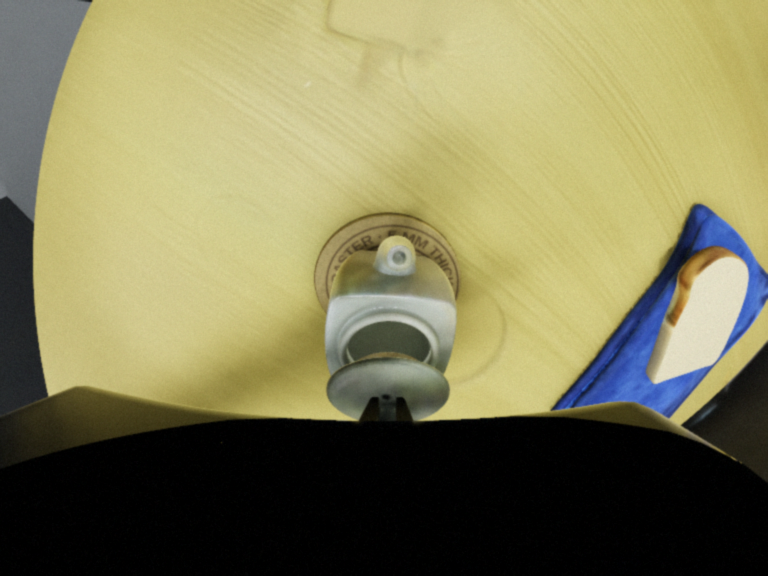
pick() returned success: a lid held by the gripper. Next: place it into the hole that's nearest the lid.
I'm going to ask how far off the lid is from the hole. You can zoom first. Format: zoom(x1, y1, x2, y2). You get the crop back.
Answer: zoom(290, 290, 470, 470)
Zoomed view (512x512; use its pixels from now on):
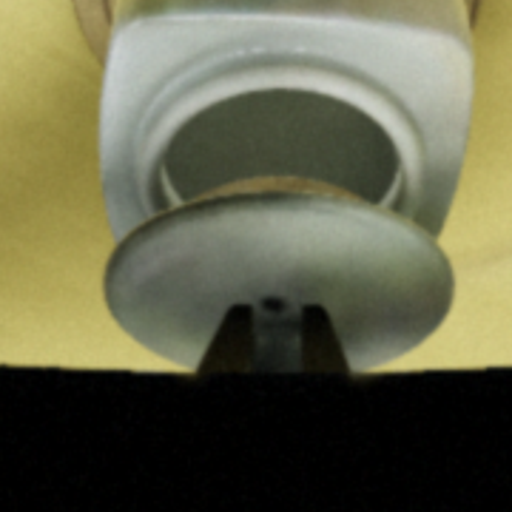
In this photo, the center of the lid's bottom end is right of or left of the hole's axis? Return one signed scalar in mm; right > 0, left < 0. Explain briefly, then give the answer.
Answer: Leading end at (279, 242), hole at (282, 189)
Gap along the axis ≈ 5.9 mm
Pushed straight in, it lands at (279, 217)
Its miss has a component of 2.3 px left
Scale that way ≈ 5.99 px/mm
Offset = 2.3 / 5.99 = 0.4 mm
=> -0.4
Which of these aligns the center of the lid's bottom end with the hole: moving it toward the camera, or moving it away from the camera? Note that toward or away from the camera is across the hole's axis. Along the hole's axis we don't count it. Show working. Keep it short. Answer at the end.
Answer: Leading end at (279, 242), hole at (282, 189)
Gap along the axis ≈ 5.9 mm
Pushed straight in, it lands at (279, 217)
Its miss has a component of 28.3 px away from the camera
Scale that way ≈ 4.32 px/mm
Offset = 28.3 / 4.32 = 6.6 mm
=> Toward
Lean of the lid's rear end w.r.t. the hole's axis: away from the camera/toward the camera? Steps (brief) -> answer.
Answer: If it were straight, the lid would be seen about 46° from end-on
It's seen about 56° from end-on
Its rear end leans 56 - 46 = 10° away from the camera, so its leading end points toward the camera
=> Away
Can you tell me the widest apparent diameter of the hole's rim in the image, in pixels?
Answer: 246 px
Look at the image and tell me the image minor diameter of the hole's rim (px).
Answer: 180 px
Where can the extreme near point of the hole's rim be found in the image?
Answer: (282, 89)
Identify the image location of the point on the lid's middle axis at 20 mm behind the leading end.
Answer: (278, 349)
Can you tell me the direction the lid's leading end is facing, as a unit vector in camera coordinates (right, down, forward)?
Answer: [0.02, -0.66, 0.75]
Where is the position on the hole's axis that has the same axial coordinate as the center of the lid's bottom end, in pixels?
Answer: (281, 214)
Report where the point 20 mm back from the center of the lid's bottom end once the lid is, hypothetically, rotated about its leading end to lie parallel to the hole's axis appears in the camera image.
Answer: (278, 336)
